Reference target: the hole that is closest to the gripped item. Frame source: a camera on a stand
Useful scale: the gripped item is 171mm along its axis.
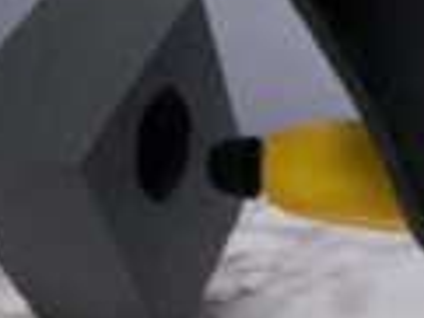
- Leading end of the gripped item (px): [213, 166]
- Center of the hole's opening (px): [165, 145]
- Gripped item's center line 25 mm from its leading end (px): [336, 172]
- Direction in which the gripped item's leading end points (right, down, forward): [-0.86, -0.08, 0.51]
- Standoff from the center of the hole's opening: 10.6 mm
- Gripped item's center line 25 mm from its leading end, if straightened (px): [336, 183]
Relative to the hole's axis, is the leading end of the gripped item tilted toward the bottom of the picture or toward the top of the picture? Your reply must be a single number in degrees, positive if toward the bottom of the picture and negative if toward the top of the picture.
5
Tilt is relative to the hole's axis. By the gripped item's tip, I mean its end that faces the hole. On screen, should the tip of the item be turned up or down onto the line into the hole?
up
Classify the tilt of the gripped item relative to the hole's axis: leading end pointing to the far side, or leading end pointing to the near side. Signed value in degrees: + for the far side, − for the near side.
2
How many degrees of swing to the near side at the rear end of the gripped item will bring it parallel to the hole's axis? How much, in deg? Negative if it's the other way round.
-2
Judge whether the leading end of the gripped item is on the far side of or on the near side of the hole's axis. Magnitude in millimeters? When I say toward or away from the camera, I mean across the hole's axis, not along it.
Far side, 1.0 mm
